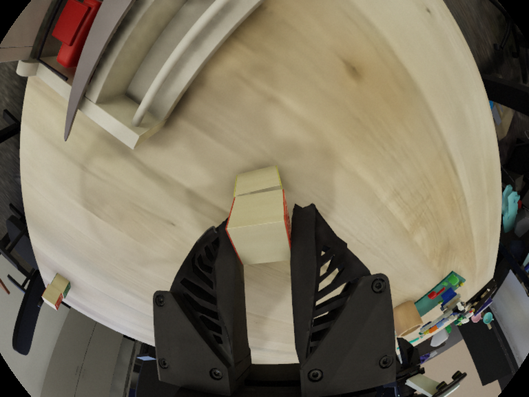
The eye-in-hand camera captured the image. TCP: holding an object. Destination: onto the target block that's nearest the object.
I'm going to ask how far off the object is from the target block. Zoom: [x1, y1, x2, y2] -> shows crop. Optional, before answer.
[200, 160, 320, 280]
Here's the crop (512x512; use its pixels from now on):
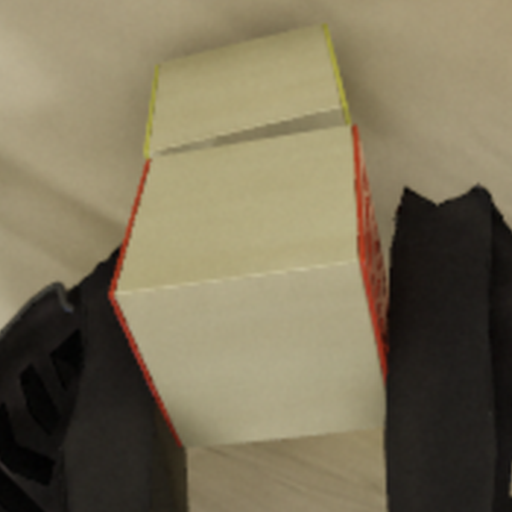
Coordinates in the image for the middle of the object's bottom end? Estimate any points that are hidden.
[272, 222]
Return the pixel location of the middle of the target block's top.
[268, 209]
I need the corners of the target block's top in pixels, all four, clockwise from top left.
[141, 153], [348, 104], [382, 259], [198, 300]
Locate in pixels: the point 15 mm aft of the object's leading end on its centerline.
[267, 290]
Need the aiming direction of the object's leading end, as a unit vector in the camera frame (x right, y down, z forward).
[0.04, -0.56, 0.83]
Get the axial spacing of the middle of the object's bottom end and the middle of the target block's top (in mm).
3.8
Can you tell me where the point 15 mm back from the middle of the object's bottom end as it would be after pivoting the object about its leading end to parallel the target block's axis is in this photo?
[278, 289]
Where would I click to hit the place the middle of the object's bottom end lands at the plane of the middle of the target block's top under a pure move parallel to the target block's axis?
[271, 207]
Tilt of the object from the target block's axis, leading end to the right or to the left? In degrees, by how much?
6° right
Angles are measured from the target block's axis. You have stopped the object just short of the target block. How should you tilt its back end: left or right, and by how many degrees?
Right, 6°
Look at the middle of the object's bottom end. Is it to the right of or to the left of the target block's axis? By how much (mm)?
0.5 mm right
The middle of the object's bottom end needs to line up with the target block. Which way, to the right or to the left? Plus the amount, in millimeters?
0.5 mm left
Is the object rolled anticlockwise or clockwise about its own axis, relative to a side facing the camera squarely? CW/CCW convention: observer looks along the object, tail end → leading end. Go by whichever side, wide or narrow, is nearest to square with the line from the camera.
anticlockwise
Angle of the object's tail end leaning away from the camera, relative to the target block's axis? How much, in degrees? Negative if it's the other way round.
1
